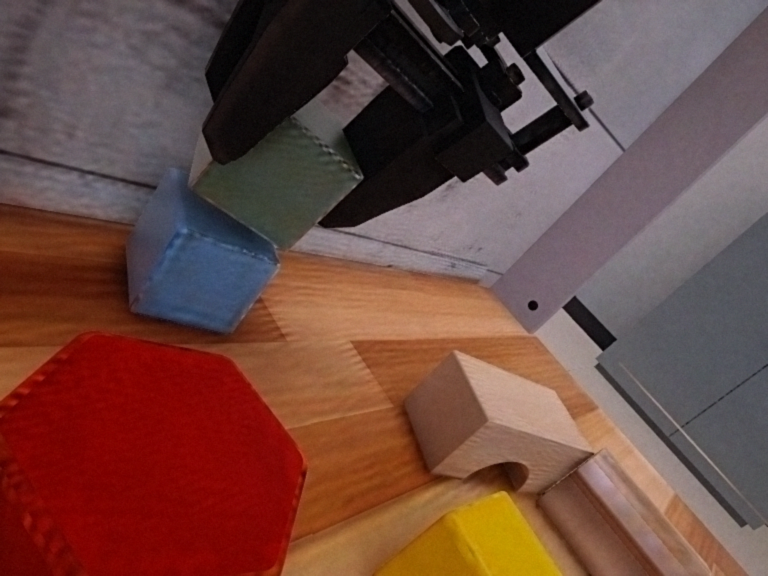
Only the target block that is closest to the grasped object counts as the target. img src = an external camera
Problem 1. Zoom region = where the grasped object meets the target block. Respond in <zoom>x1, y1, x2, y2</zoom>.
<zoom>110, 50, 370, 310</zoom>
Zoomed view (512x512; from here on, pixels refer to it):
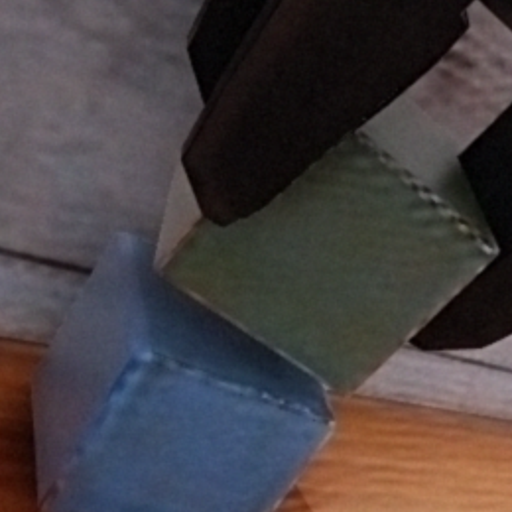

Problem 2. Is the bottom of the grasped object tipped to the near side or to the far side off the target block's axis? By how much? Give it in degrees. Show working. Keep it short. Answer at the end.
If it were straight, the grasped object would be seen about 66° from end-on
It's seen about 65° from end-on
Its tail end leans 66 - 65 = 1° to the near side, so its bottom points to the far side
Answer: Far side, 1 deg

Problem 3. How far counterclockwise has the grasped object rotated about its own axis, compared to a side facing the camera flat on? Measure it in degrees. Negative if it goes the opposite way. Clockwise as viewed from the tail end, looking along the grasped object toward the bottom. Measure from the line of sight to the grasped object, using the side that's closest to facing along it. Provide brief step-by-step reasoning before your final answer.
Across its bottom, its midline runs from [162, 215] to [343, 342]
Square to the camera, that would run from [171, 202] to [340, 357]
So it's rolled about 18° counterclockwise
Answer: 18

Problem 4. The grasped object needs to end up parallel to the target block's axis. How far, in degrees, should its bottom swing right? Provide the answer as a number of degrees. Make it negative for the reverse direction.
8

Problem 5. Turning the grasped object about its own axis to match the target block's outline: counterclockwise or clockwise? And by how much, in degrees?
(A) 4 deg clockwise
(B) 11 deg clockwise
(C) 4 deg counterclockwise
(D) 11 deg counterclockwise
D

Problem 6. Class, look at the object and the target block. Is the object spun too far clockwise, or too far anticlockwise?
clockwise

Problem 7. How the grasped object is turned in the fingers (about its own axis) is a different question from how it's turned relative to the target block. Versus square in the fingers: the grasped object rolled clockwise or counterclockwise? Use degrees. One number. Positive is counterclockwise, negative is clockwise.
-11

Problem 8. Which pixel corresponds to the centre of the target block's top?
[230, 324]

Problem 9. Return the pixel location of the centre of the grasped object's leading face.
[258, 282]

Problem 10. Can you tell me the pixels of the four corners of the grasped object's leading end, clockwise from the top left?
[172, 166], [340, 289], [346, 403], [150, 273]

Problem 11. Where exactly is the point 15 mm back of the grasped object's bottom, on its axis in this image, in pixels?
[330, 206]

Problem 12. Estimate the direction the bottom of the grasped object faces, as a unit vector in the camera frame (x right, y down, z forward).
[-0.72, 0.60, 0.35]

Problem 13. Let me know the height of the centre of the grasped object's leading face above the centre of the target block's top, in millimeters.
7.6 mm

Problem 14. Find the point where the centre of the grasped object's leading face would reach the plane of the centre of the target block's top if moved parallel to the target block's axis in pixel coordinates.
[230, 324]

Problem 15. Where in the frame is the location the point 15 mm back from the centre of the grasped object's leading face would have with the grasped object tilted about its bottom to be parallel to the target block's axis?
[316, 194]

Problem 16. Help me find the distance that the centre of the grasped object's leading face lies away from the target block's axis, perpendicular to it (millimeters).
0.2 mm

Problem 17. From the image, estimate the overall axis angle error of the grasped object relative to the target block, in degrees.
8 deg
